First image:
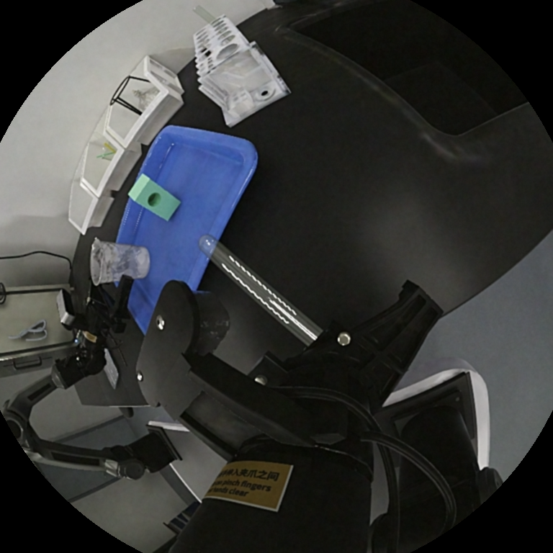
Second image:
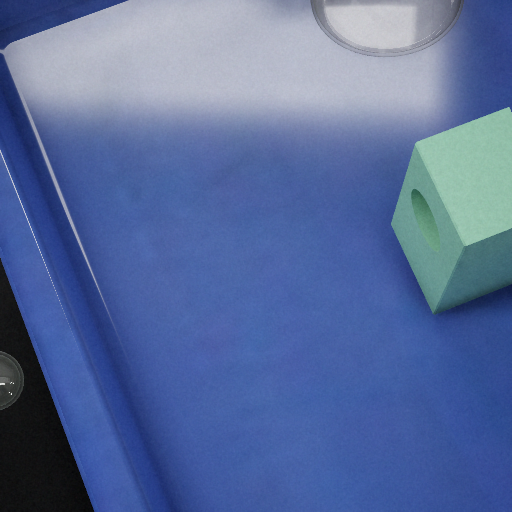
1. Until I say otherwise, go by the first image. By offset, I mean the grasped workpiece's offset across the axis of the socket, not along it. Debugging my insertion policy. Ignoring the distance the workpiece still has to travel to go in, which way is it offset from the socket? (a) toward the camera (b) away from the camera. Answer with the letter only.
a
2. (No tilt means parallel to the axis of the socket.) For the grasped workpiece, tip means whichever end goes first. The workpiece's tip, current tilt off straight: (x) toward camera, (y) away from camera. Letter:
x
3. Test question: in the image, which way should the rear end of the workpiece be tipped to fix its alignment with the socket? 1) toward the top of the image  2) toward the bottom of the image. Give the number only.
1
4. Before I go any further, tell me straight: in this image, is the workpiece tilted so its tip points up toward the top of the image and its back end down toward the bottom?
Yes
